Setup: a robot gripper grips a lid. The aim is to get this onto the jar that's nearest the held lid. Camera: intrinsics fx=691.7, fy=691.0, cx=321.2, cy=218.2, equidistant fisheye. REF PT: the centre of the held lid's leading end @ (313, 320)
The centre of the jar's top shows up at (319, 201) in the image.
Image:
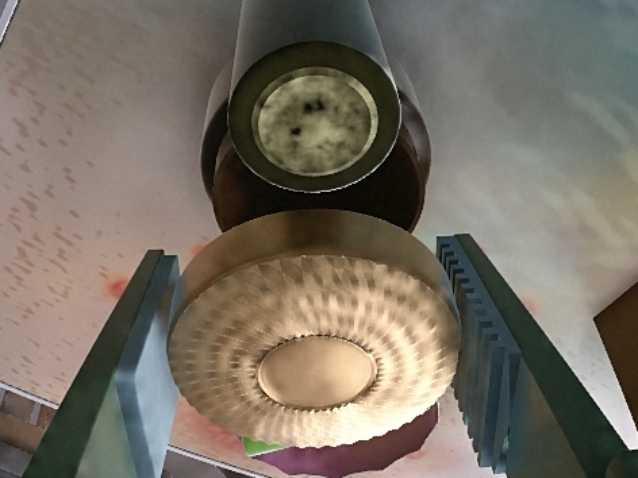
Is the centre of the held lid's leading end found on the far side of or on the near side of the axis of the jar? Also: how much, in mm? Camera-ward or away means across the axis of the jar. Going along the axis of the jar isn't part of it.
8.1 mm to the far side

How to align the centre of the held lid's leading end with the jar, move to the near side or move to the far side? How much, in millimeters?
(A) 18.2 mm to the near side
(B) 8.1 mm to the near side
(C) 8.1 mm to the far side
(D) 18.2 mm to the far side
B

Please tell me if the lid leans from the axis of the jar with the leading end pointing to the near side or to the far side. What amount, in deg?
0°
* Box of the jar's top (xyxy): [212, 107, 425, 280]
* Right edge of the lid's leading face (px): (452, 309)
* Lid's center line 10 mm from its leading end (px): (315, 359)
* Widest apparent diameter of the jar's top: 213 px
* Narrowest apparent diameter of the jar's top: 170 px
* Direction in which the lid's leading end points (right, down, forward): [-0.05, -0.61, 0.79]
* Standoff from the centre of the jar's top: 27.5 mm
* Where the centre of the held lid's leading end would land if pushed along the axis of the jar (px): (307, 231)
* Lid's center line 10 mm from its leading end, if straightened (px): (315, 359)
